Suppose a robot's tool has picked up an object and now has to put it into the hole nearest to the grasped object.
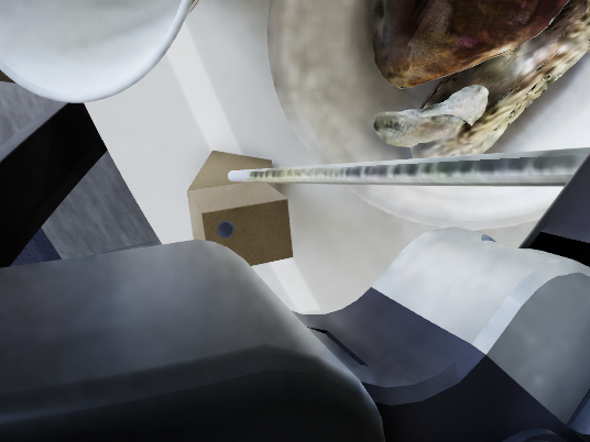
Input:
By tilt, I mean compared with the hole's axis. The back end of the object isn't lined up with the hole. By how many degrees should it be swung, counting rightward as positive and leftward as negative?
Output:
-4°
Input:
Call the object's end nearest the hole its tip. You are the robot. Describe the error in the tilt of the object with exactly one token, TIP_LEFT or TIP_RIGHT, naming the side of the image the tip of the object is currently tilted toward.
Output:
TIP_LEFT
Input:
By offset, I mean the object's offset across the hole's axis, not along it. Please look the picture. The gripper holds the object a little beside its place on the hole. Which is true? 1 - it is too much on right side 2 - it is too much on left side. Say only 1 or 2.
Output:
1
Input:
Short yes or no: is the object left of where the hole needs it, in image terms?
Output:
No
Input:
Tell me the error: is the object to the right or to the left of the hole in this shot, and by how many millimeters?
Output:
To the right, 5.2 millimeters
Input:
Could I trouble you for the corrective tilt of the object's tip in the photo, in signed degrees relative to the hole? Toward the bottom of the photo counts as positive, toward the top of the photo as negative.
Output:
-12°
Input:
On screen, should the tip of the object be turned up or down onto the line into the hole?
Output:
up
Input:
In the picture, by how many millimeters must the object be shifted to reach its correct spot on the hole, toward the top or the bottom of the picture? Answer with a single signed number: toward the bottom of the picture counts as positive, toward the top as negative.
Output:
+22.3 mm
